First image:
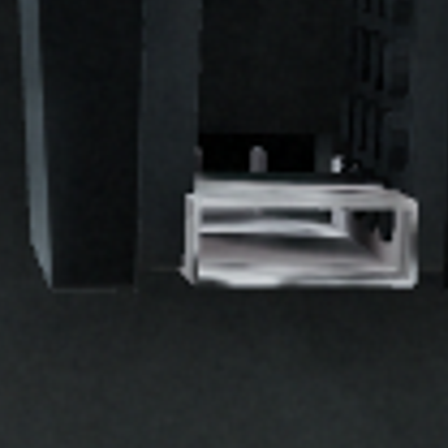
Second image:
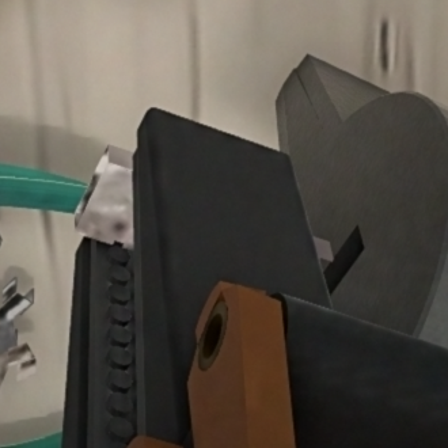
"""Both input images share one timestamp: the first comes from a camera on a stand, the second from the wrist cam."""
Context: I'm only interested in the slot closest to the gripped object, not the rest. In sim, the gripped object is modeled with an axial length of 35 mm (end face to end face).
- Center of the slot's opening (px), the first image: [230, 176]
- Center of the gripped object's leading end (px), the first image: [223, 179]
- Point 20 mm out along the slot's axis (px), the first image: [238, 205]
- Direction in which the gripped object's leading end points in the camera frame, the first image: [-0.20, -0.03, 0.98]
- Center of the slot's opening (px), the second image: [336, 270]
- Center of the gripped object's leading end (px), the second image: [324, 261]
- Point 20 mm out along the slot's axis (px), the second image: [213, 218]
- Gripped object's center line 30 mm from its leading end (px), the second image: [126, 198]
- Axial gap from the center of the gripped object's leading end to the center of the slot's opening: 2 mm
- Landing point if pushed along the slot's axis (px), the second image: [338, 267]
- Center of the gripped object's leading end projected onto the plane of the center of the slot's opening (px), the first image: [222, 176]
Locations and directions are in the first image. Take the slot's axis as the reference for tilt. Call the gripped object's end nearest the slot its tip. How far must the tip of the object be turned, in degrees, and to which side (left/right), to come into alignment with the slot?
6 degrees, right
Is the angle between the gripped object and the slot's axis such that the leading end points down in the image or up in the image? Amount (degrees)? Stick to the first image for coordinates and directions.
Up, 1°
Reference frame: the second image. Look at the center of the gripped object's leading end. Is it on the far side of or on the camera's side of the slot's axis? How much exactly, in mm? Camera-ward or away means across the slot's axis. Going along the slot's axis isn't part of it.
0 mm
